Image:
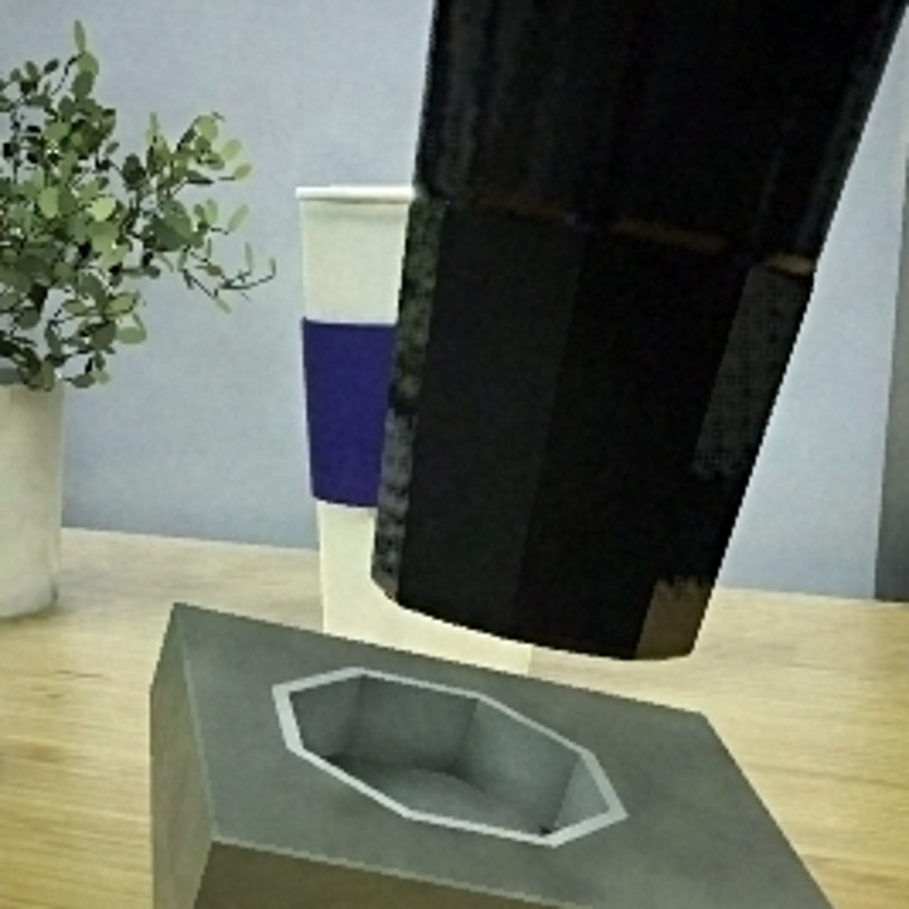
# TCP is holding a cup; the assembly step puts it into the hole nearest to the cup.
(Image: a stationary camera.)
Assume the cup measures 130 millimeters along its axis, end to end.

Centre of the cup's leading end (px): x=526, y=622
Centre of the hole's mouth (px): x=447, y=750
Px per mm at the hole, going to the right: 5.9
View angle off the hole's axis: 68°
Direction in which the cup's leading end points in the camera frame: [-0.20, 0.96, 0.18]
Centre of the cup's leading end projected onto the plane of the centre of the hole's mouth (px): x=481, y=757

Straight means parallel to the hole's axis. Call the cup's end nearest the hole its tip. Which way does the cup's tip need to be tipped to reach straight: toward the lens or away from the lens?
Away from the lens, by 10°.

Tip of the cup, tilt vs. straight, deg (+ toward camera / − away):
10°

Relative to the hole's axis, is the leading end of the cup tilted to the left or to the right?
Right

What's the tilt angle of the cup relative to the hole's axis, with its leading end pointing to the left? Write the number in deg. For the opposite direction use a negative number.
-5
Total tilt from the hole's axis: 12°
